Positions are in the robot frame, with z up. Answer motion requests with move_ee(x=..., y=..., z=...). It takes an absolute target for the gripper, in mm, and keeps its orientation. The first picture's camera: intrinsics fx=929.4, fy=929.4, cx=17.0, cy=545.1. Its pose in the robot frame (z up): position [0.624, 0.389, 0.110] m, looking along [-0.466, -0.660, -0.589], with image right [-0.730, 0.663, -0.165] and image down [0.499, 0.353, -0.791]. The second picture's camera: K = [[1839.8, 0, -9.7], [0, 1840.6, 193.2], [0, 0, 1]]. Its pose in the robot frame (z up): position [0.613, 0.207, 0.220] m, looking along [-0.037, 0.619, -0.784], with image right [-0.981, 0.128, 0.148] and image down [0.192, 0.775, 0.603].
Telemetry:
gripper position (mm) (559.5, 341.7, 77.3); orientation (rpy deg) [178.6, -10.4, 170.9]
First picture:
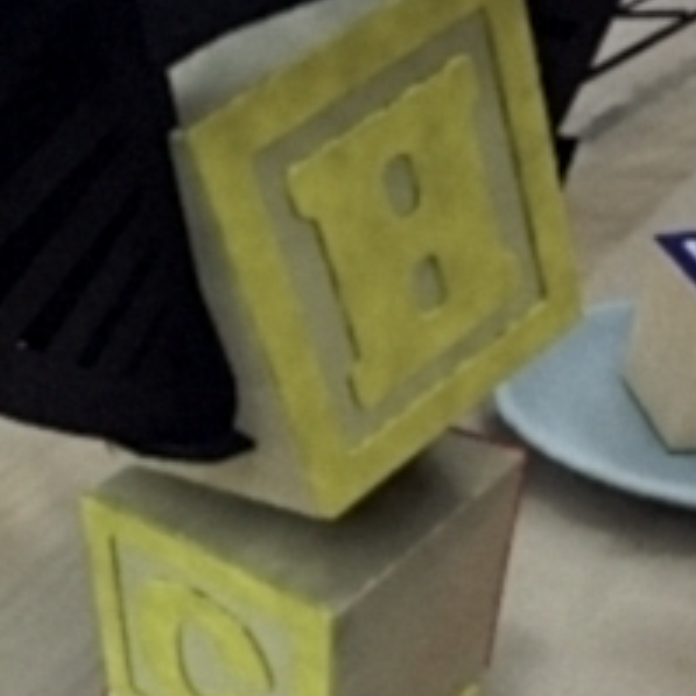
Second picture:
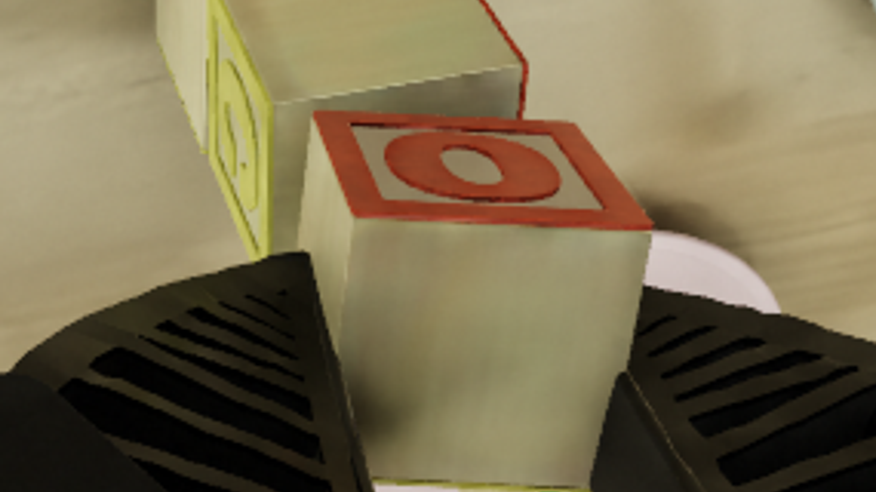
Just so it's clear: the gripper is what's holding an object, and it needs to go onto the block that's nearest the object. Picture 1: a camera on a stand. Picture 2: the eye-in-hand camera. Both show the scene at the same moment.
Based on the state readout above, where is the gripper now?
(559.5, 341.7, 77.3)
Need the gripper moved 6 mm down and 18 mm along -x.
move_ee(x=541.5, y=341.7, z=71.3)
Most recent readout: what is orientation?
[178.6, -10.4, 170.9]
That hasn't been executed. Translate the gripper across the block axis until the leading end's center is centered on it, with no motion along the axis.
move_ee(x=560.5, y=339.9, z=77.3)
